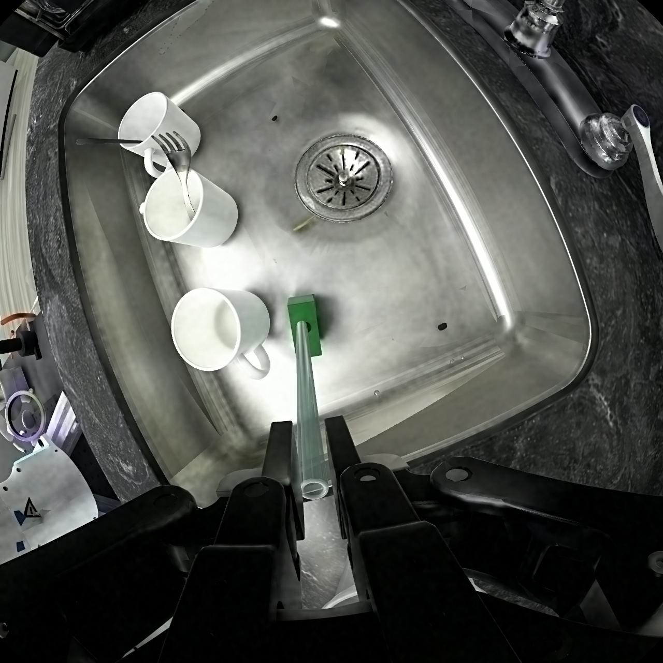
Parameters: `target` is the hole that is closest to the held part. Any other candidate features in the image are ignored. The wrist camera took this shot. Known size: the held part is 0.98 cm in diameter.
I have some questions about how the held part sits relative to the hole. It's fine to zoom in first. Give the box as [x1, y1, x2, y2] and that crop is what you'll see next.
[230, 260, 330, 360]
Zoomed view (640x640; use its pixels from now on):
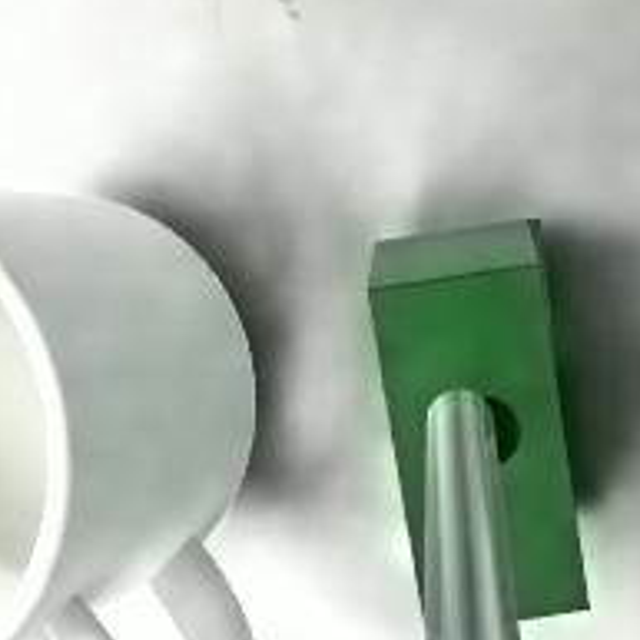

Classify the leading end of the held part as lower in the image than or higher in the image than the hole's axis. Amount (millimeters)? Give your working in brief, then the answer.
Leading end at [459, 422], hole at [482, 433]
Gap along the axis ≈ 3.8 mm
Pushed straight in, it lands at [459, 415]
Its miss has a component of 18.1 px up in the image
Scale that way ≈ 6.51 px/mm
Offset = 18.1 / 6.51 = 2.8 mm
=> higher, 2.8 mm

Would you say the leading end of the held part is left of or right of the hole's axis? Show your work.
Leading end at [459, 422], hole at [482, 433]
Gap along the axis ≈ 3.8 mm
Pushed straight in, it lands at [459, 415]
Its miss has a component of 22.7 px left
Scale that way ≈ 6.72 px/mm
Offset = 22.7 / 6.72 = 3.4 mm
=> left

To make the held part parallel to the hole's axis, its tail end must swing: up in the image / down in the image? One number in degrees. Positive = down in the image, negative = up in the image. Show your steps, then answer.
Leading end at [459, 422]
50 mm back along its center line: [465, 526]
If it were straight, that would be at [465, 525]
The difference has a component of 1.7 px down in the image
At about 7.79 px/mm, that's 1.7 / 7.79 = 0.2 mm
Its tail end leans asin(0.2 / 50) = 0° that way
=> 0

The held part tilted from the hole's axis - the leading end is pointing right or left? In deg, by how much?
0°
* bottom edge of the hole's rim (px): [483, 469]
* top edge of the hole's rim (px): [481, 396]
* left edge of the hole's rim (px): [444, 434]
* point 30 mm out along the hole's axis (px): [488, 490]
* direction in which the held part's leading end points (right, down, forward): [-0.11, -0.27, 0.96]
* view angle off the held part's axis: 15°
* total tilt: 0°
